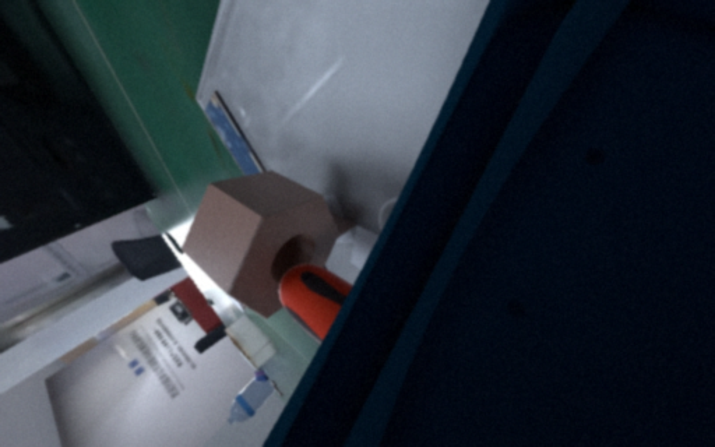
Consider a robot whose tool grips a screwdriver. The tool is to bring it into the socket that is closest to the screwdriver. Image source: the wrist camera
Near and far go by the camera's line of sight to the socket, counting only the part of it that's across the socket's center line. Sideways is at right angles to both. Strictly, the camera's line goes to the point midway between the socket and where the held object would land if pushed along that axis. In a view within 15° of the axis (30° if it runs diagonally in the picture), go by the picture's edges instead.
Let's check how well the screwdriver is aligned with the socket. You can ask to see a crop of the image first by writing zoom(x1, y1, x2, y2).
zoom(230, 220, 370, 360)
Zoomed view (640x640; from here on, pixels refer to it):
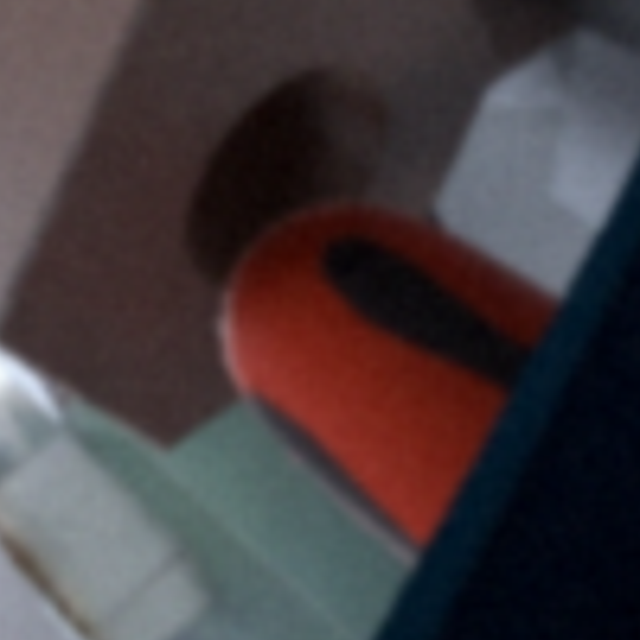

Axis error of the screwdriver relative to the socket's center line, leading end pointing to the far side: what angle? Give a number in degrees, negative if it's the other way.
-4.5

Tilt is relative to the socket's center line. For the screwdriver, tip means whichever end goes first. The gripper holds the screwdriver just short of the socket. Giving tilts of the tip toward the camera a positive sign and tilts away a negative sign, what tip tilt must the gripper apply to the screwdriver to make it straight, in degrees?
-4.5°

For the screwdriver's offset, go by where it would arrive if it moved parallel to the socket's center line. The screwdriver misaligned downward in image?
Yes

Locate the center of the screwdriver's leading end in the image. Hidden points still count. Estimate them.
(268, 263)

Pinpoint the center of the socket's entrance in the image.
(295, 179)

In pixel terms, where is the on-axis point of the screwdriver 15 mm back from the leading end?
(378, 343)

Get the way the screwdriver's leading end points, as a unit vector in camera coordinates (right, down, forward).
[-0.81, -0.43, 0.40]

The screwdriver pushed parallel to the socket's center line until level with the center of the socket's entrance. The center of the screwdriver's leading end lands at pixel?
(241, 243)

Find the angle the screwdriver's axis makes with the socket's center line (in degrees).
4.5
